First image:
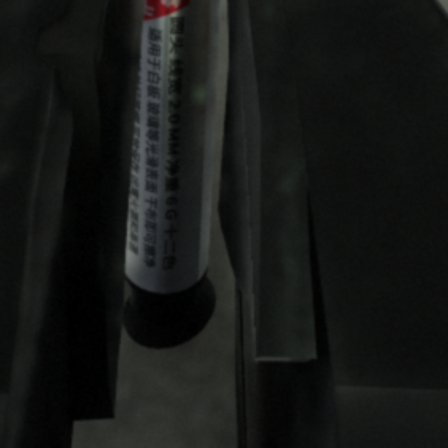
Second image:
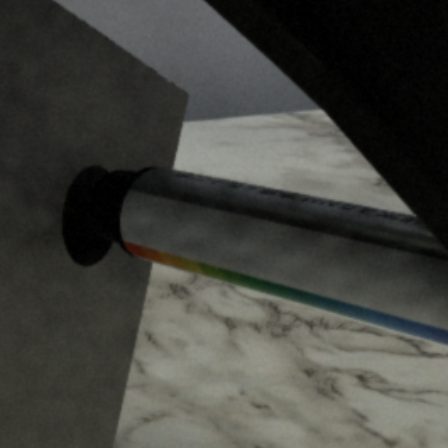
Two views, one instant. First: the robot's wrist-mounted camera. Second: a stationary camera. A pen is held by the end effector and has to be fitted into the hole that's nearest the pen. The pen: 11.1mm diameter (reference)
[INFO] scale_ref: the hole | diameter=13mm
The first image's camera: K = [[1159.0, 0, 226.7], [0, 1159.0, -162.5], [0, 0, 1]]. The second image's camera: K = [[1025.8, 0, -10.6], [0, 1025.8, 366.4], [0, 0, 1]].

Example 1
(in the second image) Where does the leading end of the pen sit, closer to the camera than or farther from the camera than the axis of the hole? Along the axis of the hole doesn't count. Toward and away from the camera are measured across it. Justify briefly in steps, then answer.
The second image: leading end at [113, 204], hole at [91, 216]
The first image: leading end at [163, 300], hole at [169, 306]
Let g be the gap along the axis, d the offset away from the second image's camera, and s the offset downward in the second image
s ≈ -1.8 mm
In the second image it looks 2.5 mm out along the axis: 0.83 g + 0.56 d = 2.5
In the first image it looks -0.4 mm across the axis (right is positive): -0.84 d + 0.53 s = -0.4
Solving: g = 3.5 mm, d = -0.7 mm
So: closer
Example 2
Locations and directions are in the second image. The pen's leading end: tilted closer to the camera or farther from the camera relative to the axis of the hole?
farther
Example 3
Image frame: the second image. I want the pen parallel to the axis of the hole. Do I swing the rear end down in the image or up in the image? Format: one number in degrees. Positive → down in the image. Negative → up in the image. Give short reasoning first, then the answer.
Leading end at [113, 204]
30 mm back along its center line: [304, 250]
If it were straight, that would be at [346, 226]
The difference has a component of 27.7 px down in the image
At about 9.6 px/mm, that's 27.7 / 9.6 = 2.9 mm
Its rear end leans asin(2.9 / 30) = 6° that way, so its leading end points up in the image
So: -6
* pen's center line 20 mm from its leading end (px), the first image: [167, 186]
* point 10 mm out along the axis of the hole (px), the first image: [150, 255]
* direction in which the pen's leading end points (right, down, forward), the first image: [-0.05, 0.89, 0.45]
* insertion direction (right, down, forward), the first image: [0.23, 0.85, 0.47]
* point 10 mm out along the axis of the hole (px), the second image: [159, 223]
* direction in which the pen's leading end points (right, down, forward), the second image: [-0.56, -0.28, 0.78]
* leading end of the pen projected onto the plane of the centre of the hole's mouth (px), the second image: [90, 202]
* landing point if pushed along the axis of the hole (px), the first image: [170, 318]
